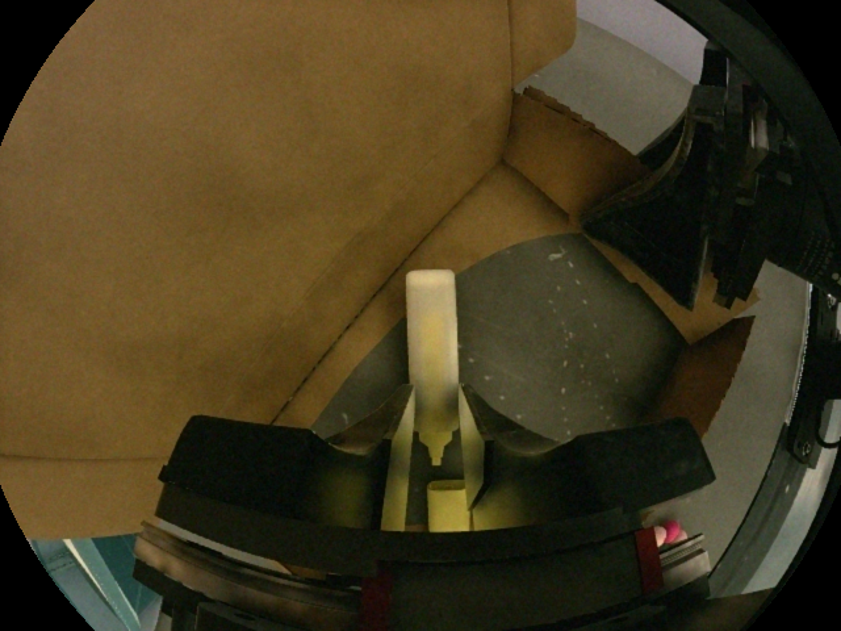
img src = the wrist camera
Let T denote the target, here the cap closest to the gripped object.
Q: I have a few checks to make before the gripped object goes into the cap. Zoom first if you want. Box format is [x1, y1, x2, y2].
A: [340, 390, 490, 540]
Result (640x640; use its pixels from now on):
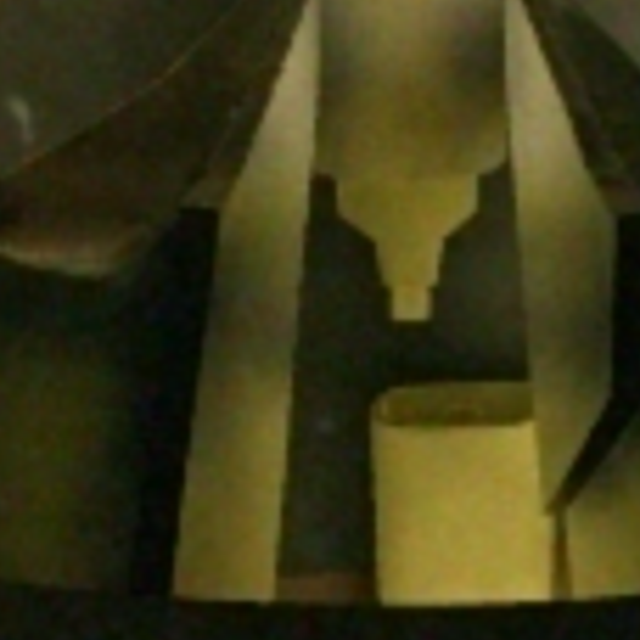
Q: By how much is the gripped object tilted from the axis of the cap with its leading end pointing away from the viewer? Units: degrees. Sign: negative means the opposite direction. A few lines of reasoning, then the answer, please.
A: If it were straight, the gripped object would be seen about 70° from end-on
It's seen about 59° from end-on
Its rear end leans 70 - 59 = 11° toward the viewer, so its leading end points away from the viewer
Answer: 11
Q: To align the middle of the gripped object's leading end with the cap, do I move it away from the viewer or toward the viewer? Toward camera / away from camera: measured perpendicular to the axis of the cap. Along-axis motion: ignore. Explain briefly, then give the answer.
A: Leading end at (410, 317), cap at (462, 405)
Gap along the axis ≈ 15.3 mm
Pushed straight in, it lands at (413, 426)
Its miss has a component of 19.6 px toward the viewer
Scale that way ≈ 3.0 px/mm
Offset = 19.6 / 3.0 = 6.5 mm
Answer: away
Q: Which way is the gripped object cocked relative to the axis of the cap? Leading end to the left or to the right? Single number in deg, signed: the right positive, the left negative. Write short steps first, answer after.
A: Leading end at (410, 317)
30 mm back along its center line: (404, 97)
If it were straight, that would be at (402, 85)
The difference has a component of 2.3 px to the right
At about 8.44 px/mm, that's 2.3 / 8.44 = 0.3 mm
Its rear end leans asin(0.3 / 30) = 1° that way, so its leading end points to the left
Answer: -1
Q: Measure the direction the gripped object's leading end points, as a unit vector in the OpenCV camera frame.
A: [0.04, 1.00, 0.06]
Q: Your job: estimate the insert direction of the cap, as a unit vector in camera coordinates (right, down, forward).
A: [0.04, 0.99, -0.14]
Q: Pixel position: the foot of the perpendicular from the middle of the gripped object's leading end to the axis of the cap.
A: (460, 298)
